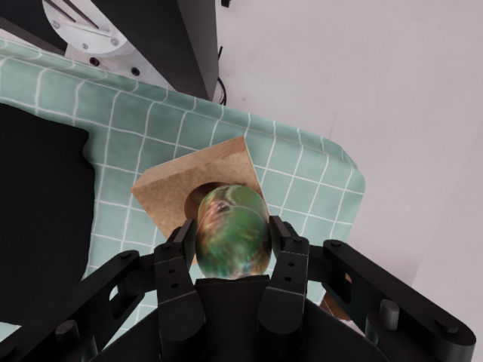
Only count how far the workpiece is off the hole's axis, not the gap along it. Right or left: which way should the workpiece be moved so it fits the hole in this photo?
left

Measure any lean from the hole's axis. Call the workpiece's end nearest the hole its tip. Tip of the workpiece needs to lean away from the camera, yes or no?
No
